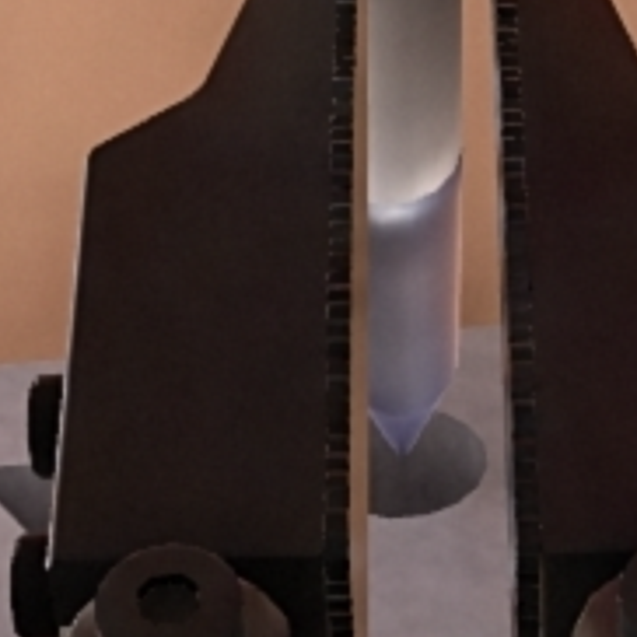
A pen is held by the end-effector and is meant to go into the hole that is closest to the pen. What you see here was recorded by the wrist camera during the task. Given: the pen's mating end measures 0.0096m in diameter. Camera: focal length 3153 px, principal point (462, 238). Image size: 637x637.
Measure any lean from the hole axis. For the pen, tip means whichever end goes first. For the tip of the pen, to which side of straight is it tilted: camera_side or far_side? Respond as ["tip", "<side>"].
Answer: ["tip", "far_side"]
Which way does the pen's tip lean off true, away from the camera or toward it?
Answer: Away
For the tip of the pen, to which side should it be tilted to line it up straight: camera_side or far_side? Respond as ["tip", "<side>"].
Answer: ["tip", "camera_side"]
